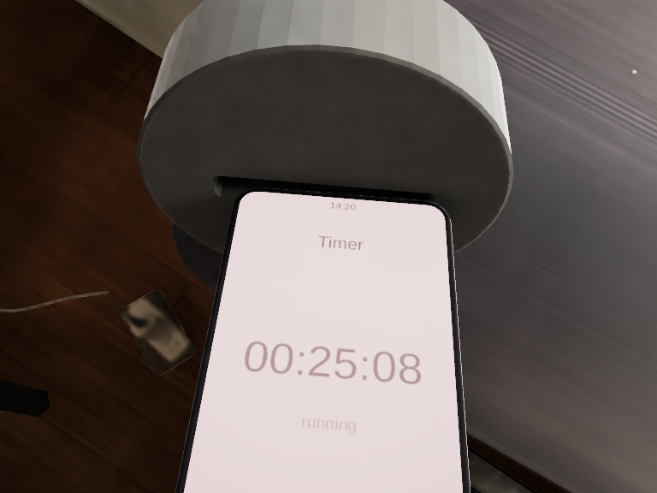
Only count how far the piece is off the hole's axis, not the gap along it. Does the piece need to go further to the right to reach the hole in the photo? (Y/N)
N
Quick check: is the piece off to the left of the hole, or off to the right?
It's off to the right.
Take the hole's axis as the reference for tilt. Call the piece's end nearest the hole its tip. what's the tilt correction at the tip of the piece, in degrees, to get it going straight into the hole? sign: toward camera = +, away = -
+3°
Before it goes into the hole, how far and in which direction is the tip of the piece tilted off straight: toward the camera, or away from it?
3° away from the camera
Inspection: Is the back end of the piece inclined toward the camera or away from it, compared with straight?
The back end is inclined 3° toward the camera.
